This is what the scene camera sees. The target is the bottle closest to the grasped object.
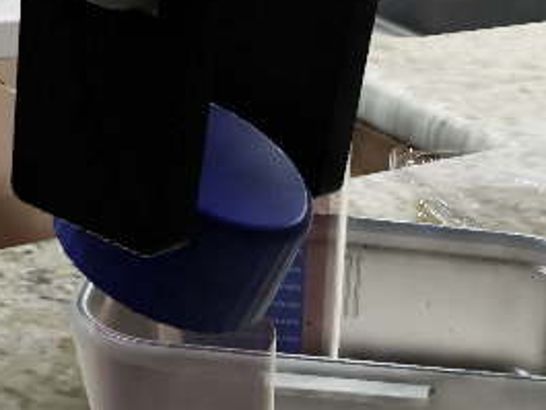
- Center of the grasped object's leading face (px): (165, 254)
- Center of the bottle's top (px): (184, 327)
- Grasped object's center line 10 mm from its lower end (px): (193, 197)
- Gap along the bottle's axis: 10.6 mm
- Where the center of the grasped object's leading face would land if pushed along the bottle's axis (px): (166, 323)
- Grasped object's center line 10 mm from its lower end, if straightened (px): (163, 184)

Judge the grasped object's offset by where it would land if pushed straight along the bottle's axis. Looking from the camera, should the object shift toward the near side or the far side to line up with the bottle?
Near side

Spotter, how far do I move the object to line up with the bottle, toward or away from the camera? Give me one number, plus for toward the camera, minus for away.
+1.2 mm

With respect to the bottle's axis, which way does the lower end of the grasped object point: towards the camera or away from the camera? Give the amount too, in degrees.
11° away

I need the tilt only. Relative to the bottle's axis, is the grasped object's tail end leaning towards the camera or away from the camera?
Towards

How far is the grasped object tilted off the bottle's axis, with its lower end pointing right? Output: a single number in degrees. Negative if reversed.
-22

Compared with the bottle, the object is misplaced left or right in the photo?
Left
